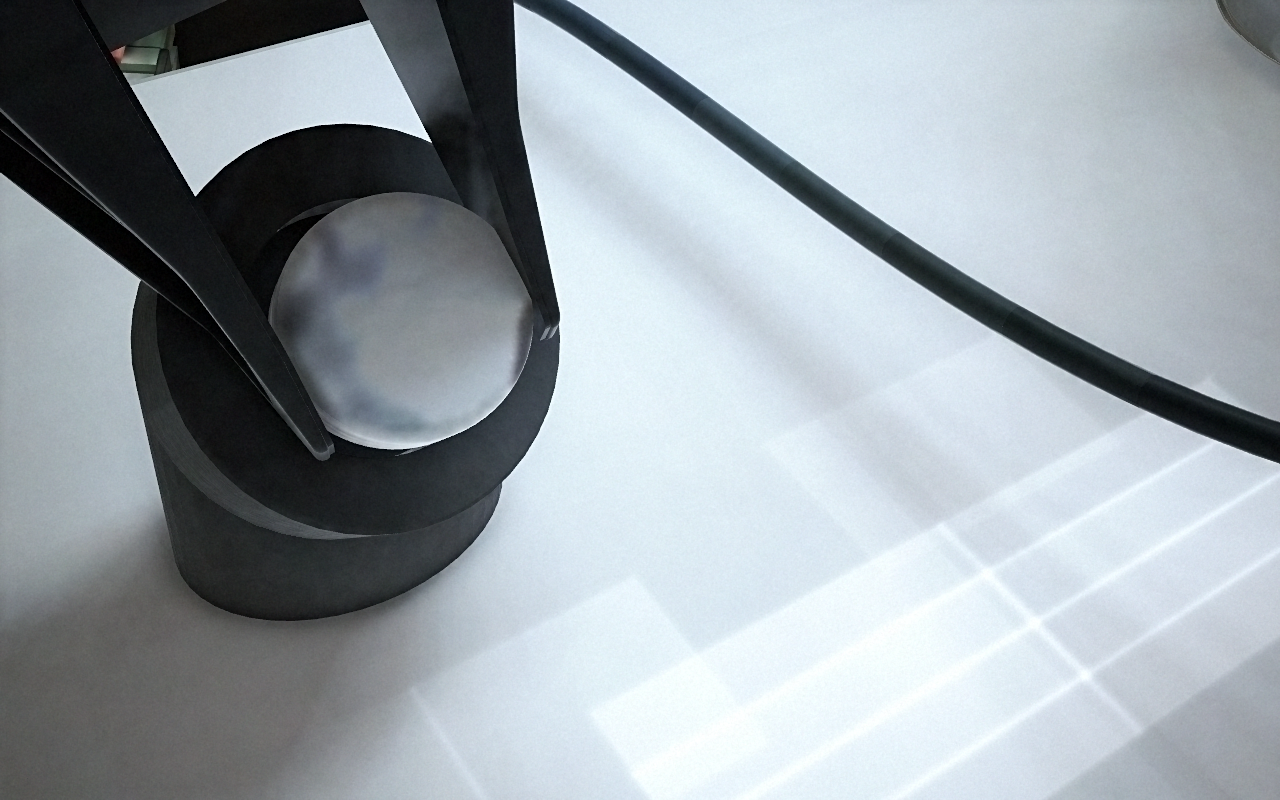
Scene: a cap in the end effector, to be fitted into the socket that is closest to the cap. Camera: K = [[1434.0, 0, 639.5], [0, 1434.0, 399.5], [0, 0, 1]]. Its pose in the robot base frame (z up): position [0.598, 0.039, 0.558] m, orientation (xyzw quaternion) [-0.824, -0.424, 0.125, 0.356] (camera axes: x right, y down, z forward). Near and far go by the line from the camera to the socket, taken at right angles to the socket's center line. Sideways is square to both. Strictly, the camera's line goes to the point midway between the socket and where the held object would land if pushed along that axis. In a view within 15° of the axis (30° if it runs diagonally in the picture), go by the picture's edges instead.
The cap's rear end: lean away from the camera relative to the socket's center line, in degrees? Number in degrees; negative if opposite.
-11.2
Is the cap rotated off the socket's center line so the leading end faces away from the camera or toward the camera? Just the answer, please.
away
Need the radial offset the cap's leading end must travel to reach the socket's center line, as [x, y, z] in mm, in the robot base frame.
[-1.6, 0.1, 1.4]
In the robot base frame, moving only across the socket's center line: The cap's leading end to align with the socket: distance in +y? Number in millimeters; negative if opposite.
+0.1
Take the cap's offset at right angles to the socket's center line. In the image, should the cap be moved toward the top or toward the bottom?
Top
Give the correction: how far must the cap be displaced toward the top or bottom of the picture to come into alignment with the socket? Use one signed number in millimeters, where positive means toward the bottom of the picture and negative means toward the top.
-2.1 mm
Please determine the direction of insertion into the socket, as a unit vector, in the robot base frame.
[-0.66, 0.00, -0.75]
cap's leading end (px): x=393, y=329
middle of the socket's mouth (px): x=372, y=326
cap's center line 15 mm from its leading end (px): x=405, y=318
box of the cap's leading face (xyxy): [268, 212, 512, 448]
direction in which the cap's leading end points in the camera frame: [-0.29, 0.07, 0.95]
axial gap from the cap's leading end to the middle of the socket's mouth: 8.8 mm
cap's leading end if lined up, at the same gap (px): x=388, y=318
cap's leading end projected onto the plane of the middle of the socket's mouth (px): x=377, y=337
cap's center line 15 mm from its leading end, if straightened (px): x=423, y=315
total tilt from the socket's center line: 11.7°
